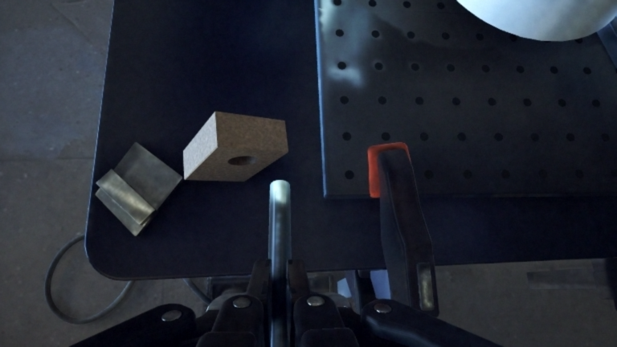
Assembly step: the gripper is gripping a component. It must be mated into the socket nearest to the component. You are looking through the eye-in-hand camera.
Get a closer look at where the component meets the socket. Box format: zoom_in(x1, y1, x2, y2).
zoom_in(190, 130, 370, 310)
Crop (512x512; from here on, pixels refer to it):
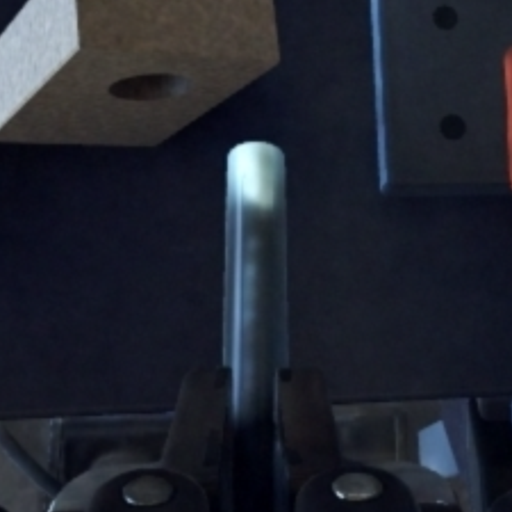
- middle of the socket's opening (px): (150, 87)
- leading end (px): (256, 156)
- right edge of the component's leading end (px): (284, 156)
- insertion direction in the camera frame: [-0.13, -0.96, 0.26]
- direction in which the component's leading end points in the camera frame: [-0.04, -0.80, 0.59]
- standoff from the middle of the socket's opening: 17.0 mm
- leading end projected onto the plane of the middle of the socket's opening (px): (246, 65)

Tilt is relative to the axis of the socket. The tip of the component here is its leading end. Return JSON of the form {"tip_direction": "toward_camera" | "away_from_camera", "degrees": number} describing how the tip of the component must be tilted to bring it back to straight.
{"tip_direction": "toward_camera", "degrees": 21}

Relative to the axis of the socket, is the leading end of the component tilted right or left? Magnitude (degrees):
right, 6 degrees

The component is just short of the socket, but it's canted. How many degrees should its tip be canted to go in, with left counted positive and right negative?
+6°

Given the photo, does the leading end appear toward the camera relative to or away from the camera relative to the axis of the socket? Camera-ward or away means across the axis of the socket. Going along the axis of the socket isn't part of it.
toward

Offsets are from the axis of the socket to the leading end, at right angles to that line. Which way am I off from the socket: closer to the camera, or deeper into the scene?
Closer to the camera.

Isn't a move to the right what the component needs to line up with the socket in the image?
No

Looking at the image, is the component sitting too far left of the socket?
No
